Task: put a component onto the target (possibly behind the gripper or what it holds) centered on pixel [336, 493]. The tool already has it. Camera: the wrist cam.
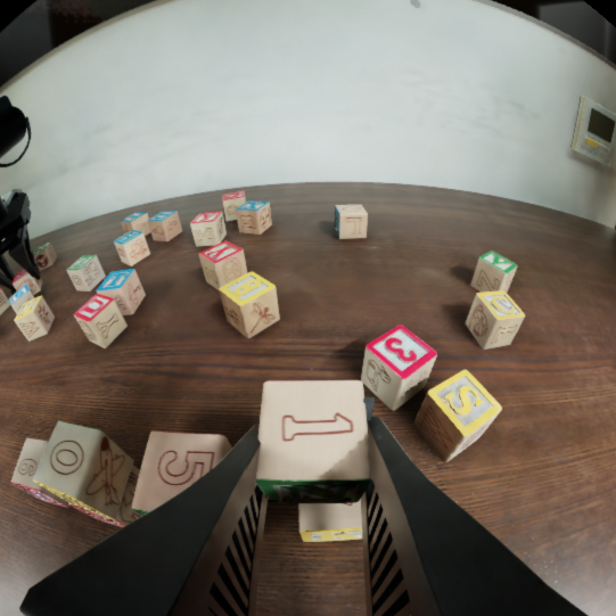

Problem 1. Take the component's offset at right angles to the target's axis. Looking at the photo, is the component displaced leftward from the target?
Yes

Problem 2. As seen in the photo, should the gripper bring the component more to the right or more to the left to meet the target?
It should bring it more to the right.

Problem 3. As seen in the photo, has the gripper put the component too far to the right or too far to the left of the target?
It has put it too far to the left.

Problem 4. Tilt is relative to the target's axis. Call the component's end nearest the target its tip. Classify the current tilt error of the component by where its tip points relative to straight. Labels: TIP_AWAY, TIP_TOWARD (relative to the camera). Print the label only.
TIP_AWAY

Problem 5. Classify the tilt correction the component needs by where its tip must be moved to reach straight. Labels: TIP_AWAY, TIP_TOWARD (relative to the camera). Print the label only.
TIP_TOWARD

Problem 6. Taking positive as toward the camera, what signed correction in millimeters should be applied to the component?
+5.8 mm

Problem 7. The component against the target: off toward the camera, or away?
away

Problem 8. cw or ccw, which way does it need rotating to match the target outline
ccw
